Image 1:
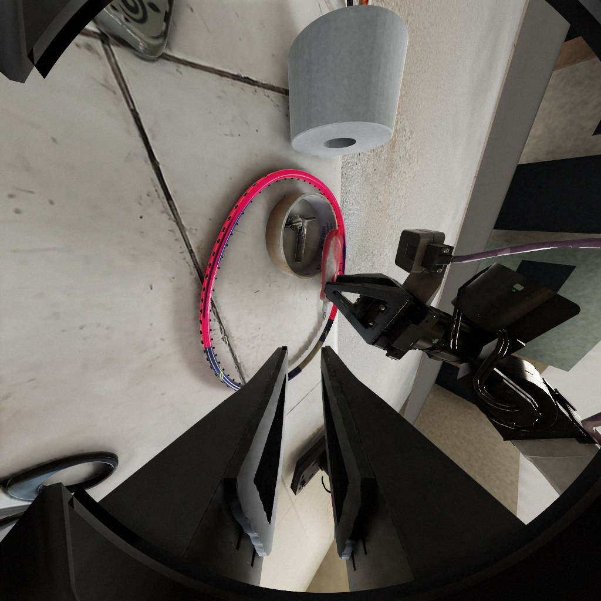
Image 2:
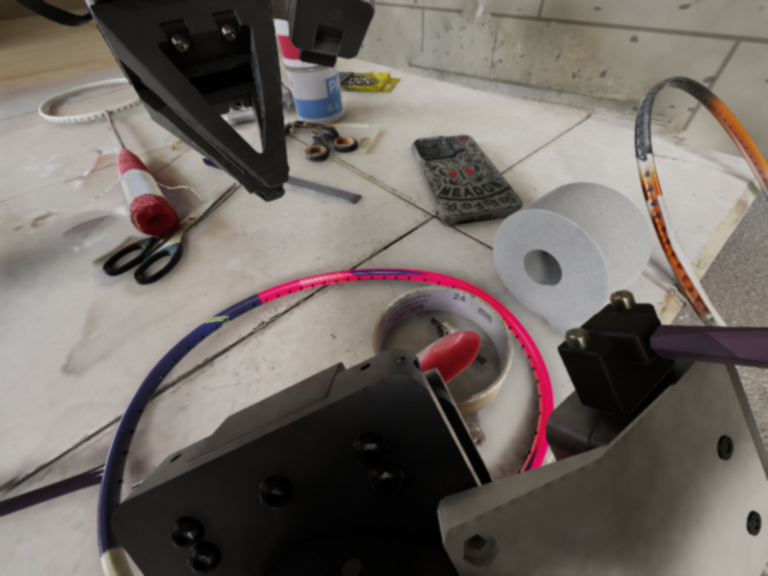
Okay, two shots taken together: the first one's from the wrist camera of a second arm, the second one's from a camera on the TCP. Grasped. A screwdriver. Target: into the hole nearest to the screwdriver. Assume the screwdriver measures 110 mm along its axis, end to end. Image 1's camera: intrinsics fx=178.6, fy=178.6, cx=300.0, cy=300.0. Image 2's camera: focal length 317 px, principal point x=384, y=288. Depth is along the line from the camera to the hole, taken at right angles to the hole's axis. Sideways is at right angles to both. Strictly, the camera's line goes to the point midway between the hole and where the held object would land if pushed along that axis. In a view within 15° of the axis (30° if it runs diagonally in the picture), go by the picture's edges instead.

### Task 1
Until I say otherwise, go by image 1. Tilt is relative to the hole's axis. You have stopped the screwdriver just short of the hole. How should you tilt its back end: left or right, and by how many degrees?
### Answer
Right, 3°

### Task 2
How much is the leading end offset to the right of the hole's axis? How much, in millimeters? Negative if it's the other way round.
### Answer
0

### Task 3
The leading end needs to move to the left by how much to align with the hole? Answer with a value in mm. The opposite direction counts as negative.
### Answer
0

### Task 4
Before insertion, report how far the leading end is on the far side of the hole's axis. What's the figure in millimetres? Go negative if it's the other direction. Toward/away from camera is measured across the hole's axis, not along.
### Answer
+9
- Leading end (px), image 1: x=334, y=228
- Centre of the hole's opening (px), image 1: x=339, y=143
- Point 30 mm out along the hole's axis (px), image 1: x=336, y=187
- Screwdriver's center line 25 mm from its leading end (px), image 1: x=331, y=253
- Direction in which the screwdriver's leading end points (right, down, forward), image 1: [0.03, -0.89, -0.46]
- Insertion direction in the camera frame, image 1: [-0.03, -0.89, -0.46]
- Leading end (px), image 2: x=477, y=336
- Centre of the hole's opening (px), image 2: x=541, y=268
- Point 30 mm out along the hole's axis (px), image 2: x=509, y=291
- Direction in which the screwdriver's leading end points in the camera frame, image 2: [0.83, -0.48, 0.29]
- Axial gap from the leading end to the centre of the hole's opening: 64 mm
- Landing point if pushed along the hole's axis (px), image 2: x=549, y=281
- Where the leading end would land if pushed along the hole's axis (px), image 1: x=339, y=146

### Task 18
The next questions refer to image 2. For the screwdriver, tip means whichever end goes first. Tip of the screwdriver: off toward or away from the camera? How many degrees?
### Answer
Toward, 3°
